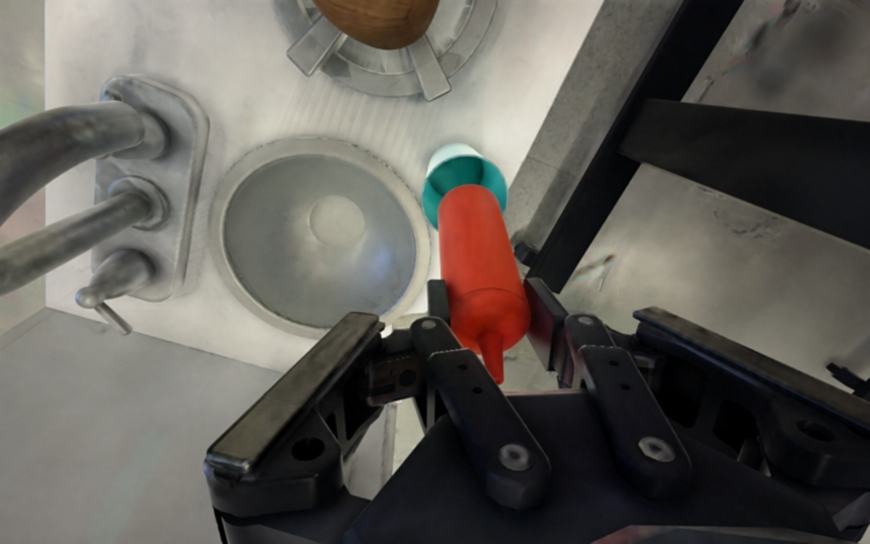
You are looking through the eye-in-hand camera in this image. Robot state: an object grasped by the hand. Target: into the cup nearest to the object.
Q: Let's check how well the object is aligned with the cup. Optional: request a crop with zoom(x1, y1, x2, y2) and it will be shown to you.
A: zoom(290, 90, 600, 400)
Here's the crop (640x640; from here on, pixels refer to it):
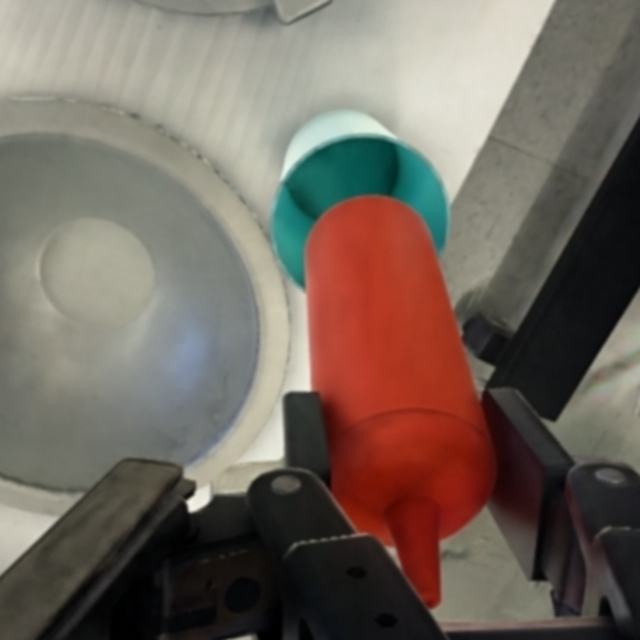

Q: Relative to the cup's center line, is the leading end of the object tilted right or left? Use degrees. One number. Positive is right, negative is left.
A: 4.7

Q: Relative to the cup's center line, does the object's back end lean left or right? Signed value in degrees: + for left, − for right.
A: 4.7

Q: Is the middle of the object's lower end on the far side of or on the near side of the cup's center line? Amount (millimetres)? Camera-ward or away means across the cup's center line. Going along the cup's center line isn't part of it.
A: 6.1 mm to the far side

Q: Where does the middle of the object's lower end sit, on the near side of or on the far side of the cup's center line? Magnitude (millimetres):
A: 6.1 mm to the far side

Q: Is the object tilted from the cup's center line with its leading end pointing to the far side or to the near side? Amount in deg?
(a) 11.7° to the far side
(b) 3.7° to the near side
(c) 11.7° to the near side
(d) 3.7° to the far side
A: c

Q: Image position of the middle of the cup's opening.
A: x=360, y=225

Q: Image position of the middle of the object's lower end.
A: x=367, y=250

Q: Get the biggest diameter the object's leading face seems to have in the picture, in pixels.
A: 127

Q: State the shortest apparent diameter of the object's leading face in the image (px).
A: 109

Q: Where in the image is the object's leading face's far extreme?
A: x=385, y=300

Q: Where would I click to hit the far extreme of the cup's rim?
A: x=386, y=302

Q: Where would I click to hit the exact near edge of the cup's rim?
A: x=332, y=142

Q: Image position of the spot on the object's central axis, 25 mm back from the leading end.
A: x=376, y=303

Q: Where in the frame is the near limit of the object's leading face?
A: x=348, y=197

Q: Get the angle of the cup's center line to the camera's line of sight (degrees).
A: 17.7

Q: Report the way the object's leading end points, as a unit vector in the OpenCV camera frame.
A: [-0.02, -0.63, 0.77]

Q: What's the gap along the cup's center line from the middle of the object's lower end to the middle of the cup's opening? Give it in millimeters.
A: 3.5 mm

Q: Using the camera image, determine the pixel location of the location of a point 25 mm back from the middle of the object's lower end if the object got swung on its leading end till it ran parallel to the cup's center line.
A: x=378, y=283

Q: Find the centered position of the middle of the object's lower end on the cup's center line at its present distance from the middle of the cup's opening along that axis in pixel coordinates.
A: x=361, y=229

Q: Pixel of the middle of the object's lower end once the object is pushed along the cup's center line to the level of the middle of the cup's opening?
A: x=366, y=246
